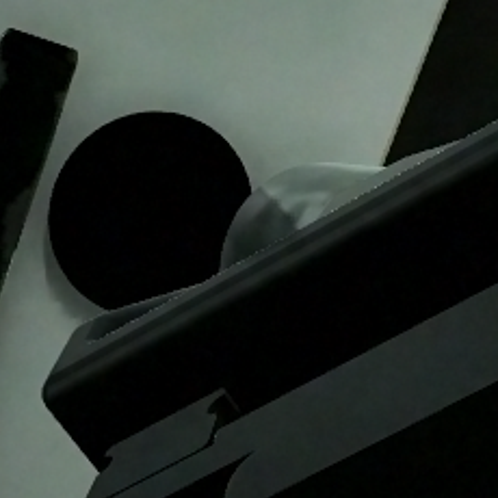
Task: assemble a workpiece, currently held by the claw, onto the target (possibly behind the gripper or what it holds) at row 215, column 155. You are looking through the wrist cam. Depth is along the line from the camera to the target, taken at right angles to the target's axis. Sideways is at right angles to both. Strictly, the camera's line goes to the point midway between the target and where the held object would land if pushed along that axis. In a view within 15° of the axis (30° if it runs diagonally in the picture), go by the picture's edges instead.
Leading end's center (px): (321, 268)
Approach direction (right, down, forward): [-0.50, -0.12, 0.86]
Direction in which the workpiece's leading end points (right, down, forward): [-0.48, -0.03, 0.88]
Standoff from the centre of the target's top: 20.5 mm
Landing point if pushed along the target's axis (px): (269, 244)

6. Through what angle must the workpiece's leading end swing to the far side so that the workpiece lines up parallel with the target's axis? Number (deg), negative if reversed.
-3

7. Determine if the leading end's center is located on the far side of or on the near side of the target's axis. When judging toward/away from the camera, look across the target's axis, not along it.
Far side
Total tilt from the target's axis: 5°
